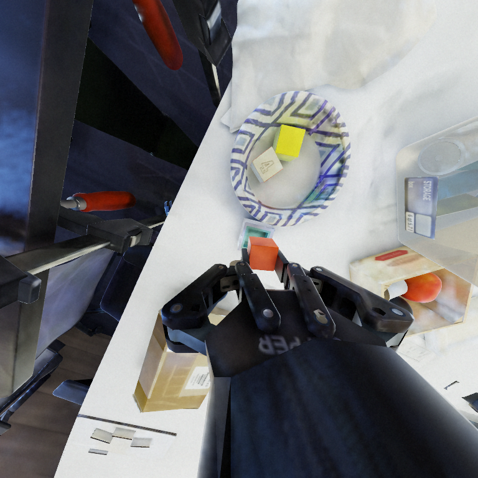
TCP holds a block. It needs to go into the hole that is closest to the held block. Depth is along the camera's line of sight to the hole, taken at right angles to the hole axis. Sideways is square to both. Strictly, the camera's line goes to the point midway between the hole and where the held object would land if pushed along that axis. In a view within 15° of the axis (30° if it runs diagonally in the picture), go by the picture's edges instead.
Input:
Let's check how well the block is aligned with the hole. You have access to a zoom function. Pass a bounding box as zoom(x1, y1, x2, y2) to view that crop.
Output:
zoom(190, 180, 290, 280)
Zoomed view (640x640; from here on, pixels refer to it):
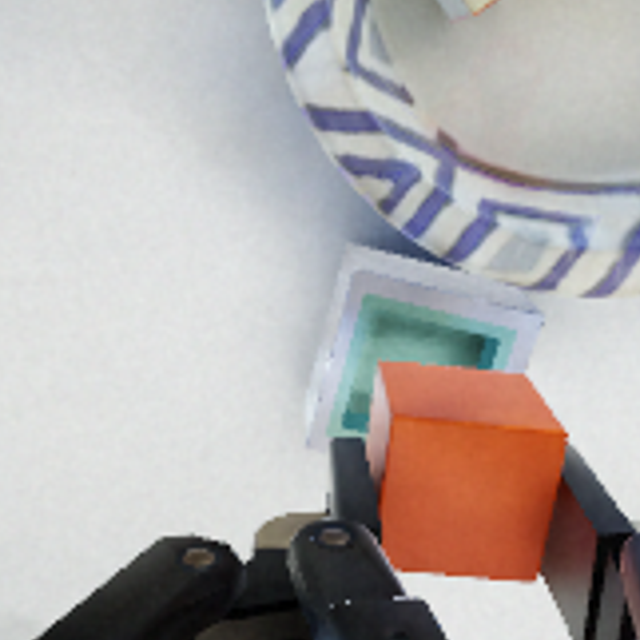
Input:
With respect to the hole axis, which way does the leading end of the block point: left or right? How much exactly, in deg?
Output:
0°
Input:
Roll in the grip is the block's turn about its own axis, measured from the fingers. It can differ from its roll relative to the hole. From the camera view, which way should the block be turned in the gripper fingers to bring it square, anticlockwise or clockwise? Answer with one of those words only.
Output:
anticlockwise
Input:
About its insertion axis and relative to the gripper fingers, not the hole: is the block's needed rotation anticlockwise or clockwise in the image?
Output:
anticlockwise
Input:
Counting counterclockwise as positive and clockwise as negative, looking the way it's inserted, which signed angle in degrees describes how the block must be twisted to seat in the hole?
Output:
-8°
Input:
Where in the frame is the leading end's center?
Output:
x=441, y=434
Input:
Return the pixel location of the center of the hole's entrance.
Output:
x=419, y=384
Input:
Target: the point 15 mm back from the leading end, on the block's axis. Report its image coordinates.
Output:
x=453, y=465
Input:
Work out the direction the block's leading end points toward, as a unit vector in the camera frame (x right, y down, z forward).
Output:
[-0.01, -0.32, 0.95]
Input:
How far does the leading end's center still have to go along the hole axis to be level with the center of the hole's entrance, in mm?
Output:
Hard to tell from this far: probably 21 to 43 mm. A closer look would help.
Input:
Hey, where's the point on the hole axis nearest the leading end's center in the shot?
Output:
x=438, y=435
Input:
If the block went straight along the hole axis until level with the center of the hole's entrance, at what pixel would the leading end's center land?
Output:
x=421, y=382
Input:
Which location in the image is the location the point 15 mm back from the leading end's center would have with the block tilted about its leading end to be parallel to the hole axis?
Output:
x=453, y=464
